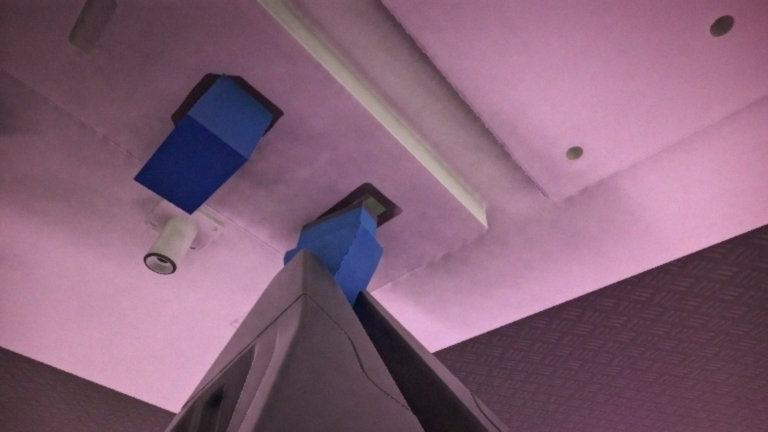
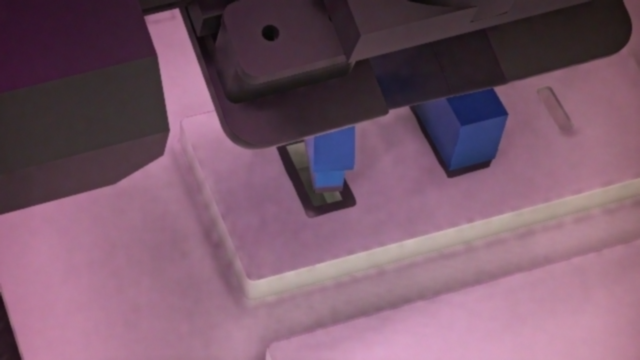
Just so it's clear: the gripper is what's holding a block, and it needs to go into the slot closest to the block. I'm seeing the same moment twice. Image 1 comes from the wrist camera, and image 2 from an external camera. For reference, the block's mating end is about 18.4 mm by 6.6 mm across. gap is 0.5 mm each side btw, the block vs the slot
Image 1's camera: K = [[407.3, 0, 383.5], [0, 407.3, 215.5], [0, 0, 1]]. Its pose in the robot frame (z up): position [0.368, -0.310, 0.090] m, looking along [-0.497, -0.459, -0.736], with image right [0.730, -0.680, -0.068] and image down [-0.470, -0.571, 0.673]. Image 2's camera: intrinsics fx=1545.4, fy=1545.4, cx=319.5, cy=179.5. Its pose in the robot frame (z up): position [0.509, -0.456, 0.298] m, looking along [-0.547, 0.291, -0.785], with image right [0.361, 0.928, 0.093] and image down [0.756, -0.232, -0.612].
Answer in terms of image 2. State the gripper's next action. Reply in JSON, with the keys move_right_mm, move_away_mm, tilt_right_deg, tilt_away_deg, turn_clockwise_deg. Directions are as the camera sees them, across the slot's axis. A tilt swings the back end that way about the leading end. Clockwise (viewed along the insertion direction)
{"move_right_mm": -1.5, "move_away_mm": -2.2, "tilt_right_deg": 0, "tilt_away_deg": 0, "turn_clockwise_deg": -12}
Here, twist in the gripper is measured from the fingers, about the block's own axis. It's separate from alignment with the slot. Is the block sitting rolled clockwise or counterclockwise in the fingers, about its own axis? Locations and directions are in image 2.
clockwise
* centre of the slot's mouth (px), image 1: x=350, y=220
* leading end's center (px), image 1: x=339, y=221
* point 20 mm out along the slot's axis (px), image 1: x=338, y=283
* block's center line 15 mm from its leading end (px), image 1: x=329, y=268
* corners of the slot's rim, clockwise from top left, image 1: x=314, y=229, x=367, y=192, x=388, y=210, x=335, y=245
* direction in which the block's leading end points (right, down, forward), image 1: [0.06, -0.68, 0.73]
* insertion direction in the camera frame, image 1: [0.07, -0.67, 0.74]
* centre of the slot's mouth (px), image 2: x=314, y=171
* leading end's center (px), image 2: x=321, y=161
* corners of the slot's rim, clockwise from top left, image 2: x=284, y=144, x=314, y=136, x=344, y=199, x=314, y=207
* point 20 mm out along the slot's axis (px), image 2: x=322, y=116
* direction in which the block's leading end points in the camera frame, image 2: [-0.09, 0.61, 0.79]
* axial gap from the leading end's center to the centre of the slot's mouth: 1.5 mm
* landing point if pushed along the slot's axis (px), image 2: x=321, y=165
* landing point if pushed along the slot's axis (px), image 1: x=340, y=217
